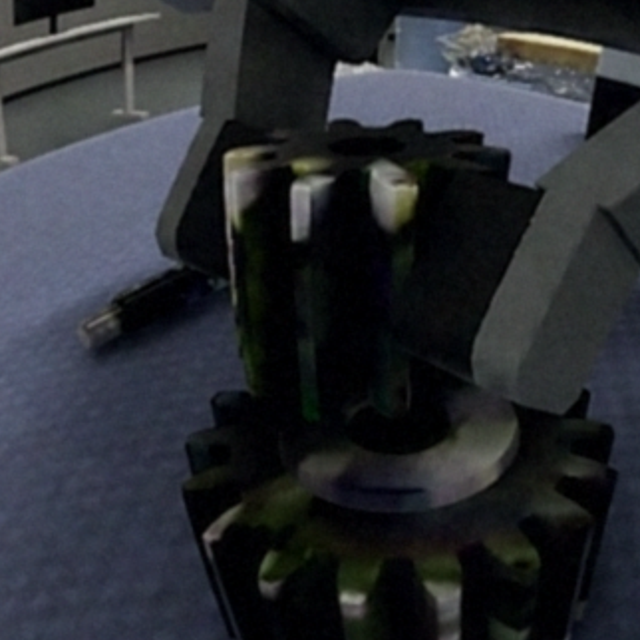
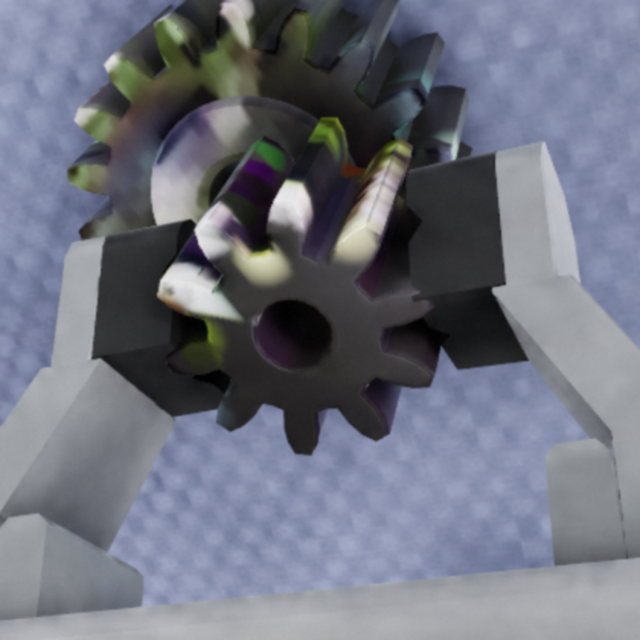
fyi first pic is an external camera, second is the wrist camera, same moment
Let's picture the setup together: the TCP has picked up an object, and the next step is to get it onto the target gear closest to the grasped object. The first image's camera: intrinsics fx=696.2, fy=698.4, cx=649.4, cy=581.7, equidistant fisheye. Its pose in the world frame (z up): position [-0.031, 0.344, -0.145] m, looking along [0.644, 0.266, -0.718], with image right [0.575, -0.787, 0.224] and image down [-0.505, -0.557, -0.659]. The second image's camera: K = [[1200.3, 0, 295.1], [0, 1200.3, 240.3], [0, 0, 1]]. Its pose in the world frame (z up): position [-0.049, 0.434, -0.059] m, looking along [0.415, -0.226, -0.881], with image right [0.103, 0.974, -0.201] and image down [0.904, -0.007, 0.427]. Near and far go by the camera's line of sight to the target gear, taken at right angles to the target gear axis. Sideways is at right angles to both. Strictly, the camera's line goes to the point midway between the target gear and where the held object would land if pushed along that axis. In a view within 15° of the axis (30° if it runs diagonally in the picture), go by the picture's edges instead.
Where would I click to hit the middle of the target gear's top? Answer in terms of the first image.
(398, 415)
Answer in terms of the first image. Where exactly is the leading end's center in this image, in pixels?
(362, 350)
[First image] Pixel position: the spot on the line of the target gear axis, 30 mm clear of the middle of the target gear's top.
(411, 144)
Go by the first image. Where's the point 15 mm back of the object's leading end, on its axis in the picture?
(363, 233)
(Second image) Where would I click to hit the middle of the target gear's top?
(253, 206)
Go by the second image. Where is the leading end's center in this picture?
(337, 233)
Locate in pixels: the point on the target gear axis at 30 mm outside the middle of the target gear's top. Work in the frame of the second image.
(184, 325)
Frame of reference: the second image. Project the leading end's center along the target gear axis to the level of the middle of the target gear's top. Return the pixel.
(340, 225)
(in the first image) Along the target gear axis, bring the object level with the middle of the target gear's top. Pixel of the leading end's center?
(362, 368)
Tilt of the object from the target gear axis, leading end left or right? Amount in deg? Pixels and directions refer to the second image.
1° right
